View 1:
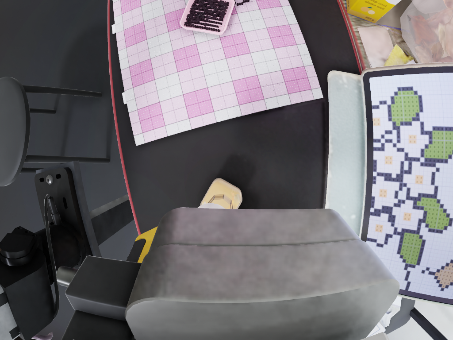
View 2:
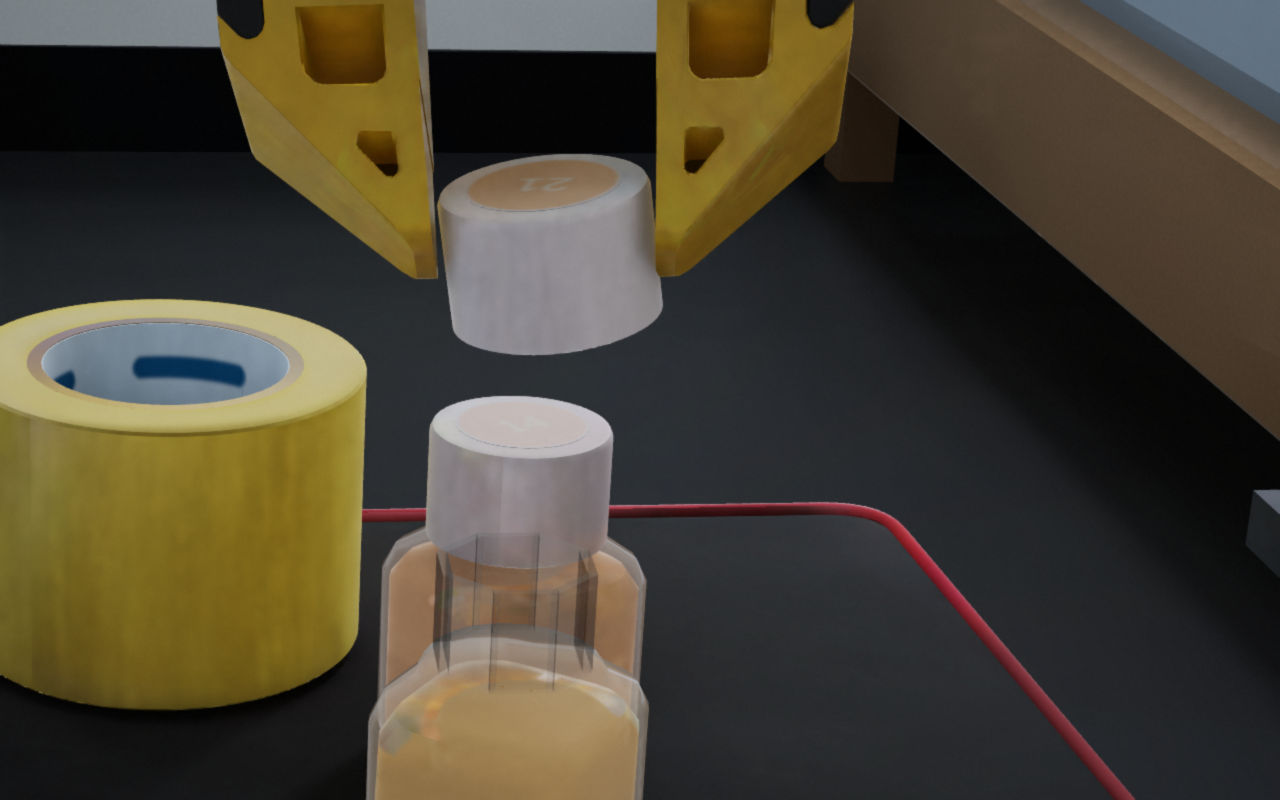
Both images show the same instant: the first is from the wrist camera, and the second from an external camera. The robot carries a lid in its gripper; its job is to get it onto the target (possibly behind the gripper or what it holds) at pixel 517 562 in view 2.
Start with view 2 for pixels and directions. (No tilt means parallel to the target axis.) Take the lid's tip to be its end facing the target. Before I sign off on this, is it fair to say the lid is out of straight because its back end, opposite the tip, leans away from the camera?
No

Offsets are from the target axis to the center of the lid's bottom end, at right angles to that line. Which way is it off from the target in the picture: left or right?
Right

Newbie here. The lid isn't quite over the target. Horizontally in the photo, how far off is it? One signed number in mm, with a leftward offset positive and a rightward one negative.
-3.8 mm

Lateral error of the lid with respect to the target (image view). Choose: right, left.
Right

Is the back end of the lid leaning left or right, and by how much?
Left, 9°

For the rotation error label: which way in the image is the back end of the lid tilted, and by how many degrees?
Left, 9°

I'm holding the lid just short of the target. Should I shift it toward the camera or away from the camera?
I should shift it away from the camera.
